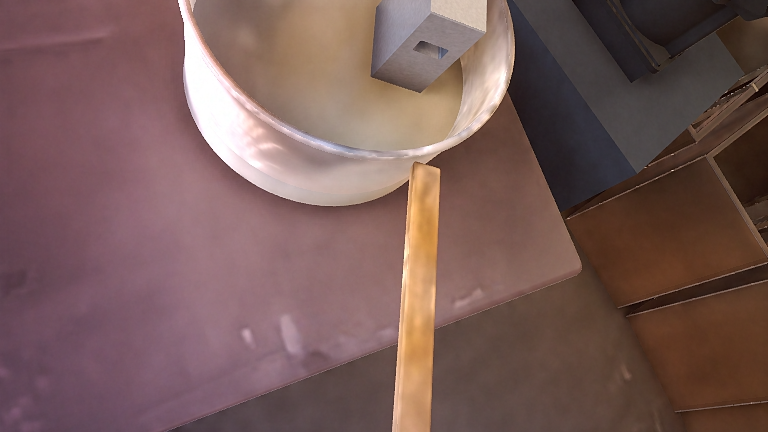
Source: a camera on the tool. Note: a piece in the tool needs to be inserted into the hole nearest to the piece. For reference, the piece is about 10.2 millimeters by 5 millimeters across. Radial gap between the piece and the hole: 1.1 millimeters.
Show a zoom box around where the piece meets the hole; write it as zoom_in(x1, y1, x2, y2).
zoom_in(220, 0, 530, 310)
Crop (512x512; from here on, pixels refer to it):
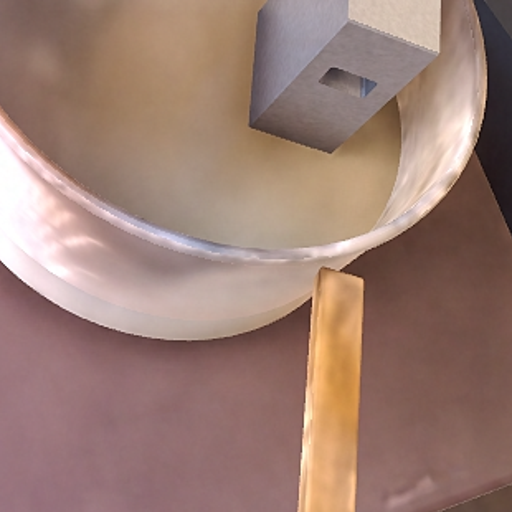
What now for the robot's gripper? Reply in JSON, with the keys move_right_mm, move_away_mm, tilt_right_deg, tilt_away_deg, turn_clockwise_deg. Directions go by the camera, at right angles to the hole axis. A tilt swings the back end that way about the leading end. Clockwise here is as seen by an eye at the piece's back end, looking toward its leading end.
{"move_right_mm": -0.1, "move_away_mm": 1.6, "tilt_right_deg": 0, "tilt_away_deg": 13, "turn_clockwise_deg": 6}
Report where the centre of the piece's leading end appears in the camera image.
(338, 277)
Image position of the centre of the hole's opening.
(348, 82)
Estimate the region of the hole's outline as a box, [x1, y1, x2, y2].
[316, 66, 379, 98]
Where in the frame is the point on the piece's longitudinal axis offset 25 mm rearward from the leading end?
(333, 373)
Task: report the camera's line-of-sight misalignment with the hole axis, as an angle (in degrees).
55
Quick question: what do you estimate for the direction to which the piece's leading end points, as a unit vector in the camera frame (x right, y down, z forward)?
[0.07, -0.81, 0.59]
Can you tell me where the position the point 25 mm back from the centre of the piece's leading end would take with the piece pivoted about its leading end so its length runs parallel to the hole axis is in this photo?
(333, 386)
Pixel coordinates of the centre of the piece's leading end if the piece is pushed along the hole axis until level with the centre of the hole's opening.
(348, 78)
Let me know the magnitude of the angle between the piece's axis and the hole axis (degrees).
13
